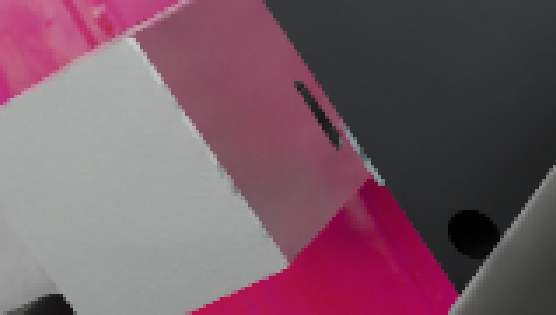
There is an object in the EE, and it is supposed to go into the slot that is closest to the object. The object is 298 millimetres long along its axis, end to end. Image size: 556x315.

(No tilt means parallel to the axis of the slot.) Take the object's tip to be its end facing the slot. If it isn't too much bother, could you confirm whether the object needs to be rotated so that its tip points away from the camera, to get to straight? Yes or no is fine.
No
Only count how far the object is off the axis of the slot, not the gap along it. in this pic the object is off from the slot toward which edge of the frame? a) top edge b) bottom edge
b
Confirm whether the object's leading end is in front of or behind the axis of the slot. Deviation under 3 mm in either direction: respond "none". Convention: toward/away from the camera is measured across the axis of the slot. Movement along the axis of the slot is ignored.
none
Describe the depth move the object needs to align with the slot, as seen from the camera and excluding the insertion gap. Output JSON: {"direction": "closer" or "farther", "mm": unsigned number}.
{"direction": "farther", "mm": 2.3}
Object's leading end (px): [358, 154]
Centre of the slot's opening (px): [318, 114]
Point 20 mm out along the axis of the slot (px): [393, 76]
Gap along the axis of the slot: 7.0 mm
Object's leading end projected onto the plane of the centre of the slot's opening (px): [332, 166]
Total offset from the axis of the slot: 11.2 mm
